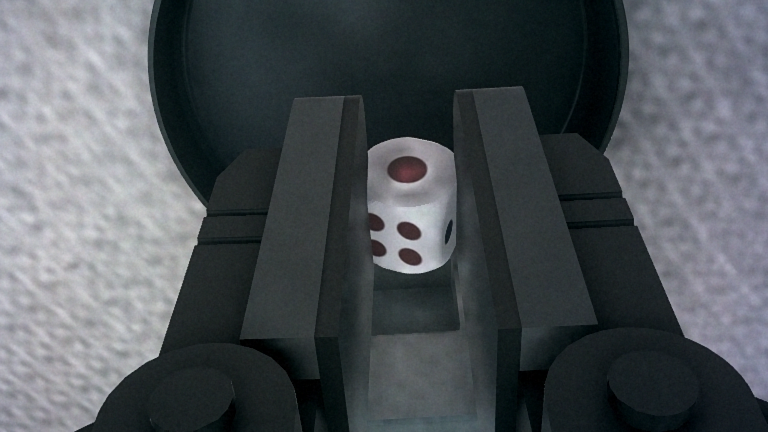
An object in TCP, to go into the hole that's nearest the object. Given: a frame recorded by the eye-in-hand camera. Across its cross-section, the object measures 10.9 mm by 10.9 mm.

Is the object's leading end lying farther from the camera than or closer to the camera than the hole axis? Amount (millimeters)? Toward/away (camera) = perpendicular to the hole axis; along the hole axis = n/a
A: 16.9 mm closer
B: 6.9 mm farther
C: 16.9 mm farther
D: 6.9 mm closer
D

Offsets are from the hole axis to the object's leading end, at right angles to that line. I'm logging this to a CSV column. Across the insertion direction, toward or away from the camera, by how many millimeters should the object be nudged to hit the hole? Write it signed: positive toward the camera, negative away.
-6.9

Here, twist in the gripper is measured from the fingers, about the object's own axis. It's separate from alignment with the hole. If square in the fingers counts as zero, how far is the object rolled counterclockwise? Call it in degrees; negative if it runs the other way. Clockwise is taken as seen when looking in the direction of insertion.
-21

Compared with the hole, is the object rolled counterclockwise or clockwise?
Clockwise

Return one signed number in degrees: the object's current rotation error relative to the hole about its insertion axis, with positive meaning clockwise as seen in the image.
23

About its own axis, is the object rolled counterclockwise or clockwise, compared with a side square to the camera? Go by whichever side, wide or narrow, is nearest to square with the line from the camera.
Clockwise

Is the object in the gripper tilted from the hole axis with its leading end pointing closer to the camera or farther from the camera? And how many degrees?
1° closer

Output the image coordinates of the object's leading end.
[410, 238]

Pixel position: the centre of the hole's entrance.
[410, 295]

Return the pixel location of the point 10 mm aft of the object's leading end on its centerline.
[407, 175]

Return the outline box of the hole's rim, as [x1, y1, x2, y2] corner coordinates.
[363, 258, 460, 336]

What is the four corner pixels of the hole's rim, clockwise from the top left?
[363, 263], [452, 258], [460, 330], [365, 336]

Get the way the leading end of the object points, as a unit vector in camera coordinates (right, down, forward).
[0.05, 0.69, 0.72]

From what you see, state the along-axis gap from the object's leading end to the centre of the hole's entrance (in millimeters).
19.7

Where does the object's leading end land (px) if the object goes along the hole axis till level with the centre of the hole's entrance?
[414, 336]
